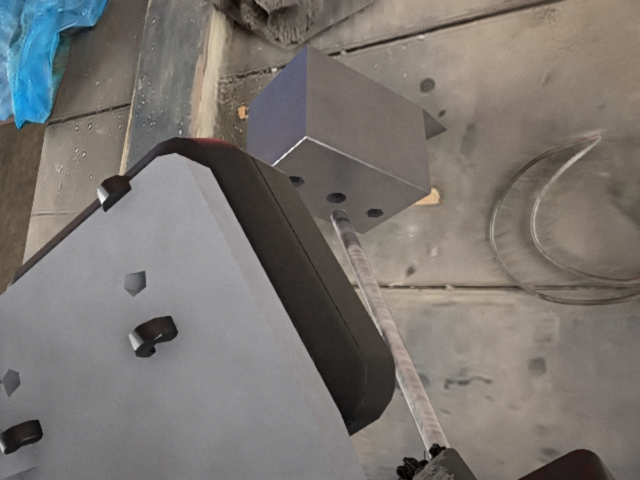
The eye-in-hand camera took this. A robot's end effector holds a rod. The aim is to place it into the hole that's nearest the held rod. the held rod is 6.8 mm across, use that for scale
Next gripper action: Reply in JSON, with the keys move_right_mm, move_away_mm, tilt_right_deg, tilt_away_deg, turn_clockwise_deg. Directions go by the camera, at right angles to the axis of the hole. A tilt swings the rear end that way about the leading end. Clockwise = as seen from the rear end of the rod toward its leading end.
{"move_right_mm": -0.7, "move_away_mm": -2.8, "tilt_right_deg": -15, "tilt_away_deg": 18, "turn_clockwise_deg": 0}
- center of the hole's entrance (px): [336, 198]
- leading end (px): [338, 215]
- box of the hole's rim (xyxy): [326, 192, 346, 203]
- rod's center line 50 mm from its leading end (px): [377, 307]
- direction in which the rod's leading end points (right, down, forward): [-0.25, -0.66, 0.70]
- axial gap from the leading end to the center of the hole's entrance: 6.6 mm
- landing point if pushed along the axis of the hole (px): [338, 201]
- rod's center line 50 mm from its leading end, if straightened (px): [340, 334]
